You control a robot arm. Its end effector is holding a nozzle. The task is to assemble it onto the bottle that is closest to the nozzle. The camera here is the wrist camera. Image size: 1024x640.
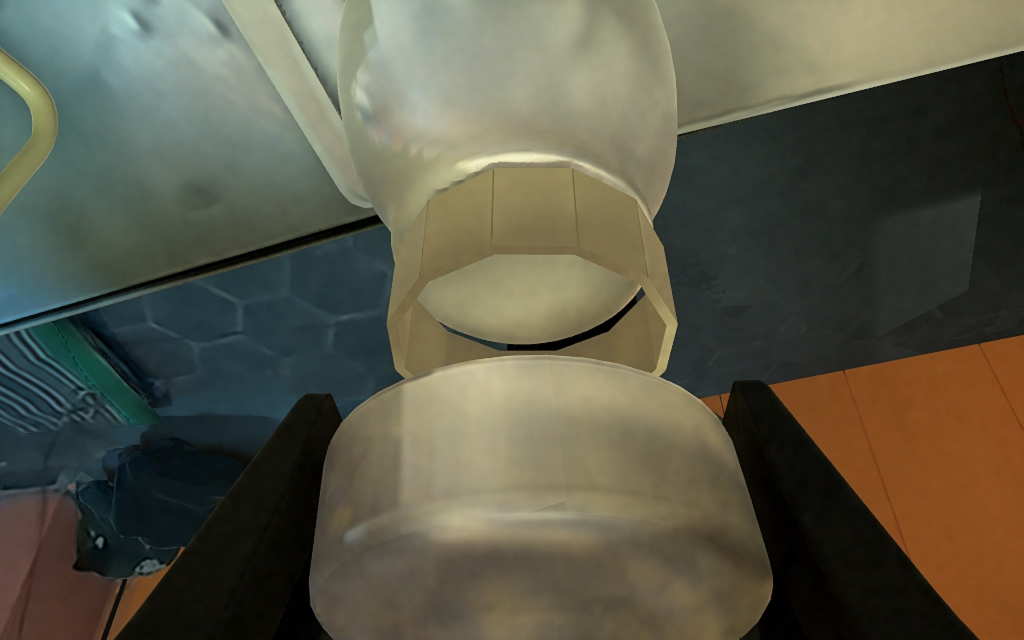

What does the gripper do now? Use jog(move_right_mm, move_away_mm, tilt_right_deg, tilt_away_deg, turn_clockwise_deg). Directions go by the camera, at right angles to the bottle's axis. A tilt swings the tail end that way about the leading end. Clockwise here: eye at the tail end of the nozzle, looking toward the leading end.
jog(0.6, 6.4, 1, 1, 0)
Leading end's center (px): (528, 469)
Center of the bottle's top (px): (531, 347)
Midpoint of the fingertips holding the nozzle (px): (531, 414)
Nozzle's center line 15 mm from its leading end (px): (528, 604)
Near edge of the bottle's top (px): (530, 243)
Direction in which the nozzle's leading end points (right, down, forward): [0.02, -0.75, 0.66]
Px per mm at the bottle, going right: 7.4
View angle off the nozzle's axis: 60°
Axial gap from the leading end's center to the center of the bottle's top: 22 mm
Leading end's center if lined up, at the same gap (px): (534, 496)
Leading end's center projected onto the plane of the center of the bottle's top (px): (526, 317)
